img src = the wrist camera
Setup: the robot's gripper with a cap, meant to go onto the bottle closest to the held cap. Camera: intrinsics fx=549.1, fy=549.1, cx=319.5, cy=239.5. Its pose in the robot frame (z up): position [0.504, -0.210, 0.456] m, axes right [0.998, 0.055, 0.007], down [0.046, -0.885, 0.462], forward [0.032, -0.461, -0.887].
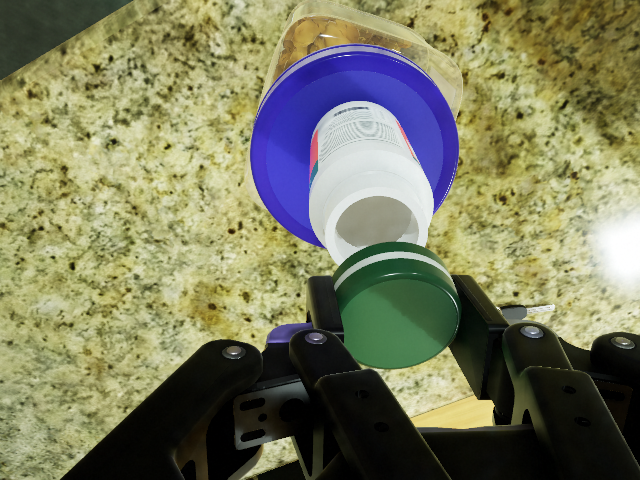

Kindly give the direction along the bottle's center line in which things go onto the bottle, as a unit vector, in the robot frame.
[0.00, 0.00, -1.00]

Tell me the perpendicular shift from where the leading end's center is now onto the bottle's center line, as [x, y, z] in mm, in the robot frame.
[-0.6, 1.6, 0.0]

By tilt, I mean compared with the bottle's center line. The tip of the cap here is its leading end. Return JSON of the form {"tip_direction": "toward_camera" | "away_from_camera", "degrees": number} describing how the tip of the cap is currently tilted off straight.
{"tip_direction": "toward_camera", "degrees": 7}

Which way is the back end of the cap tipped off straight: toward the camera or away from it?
The back end is tipped away from the camera.

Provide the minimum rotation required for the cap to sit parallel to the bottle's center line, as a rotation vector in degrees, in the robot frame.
[-6, -2, 0]

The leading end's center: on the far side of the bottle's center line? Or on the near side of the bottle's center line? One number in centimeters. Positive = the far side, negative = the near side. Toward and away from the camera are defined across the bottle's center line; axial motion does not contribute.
0.17

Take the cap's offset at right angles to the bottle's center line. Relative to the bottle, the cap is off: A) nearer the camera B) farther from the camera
B

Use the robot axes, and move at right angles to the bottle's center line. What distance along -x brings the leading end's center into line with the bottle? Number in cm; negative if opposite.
0.06
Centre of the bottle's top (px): (376, 234)
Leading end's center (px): (389, 292)
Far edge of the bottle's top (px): (385, 277)
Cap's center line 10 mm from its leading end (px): (394, 314)
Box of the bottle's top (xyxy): [324, 186, 428, 278]
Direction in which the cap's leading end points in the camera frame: [-0.04, -0.56, 0.83]
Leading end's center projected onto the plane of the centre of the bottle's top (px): (377, 238)
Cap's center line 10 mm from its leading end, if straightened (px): (393, 311)
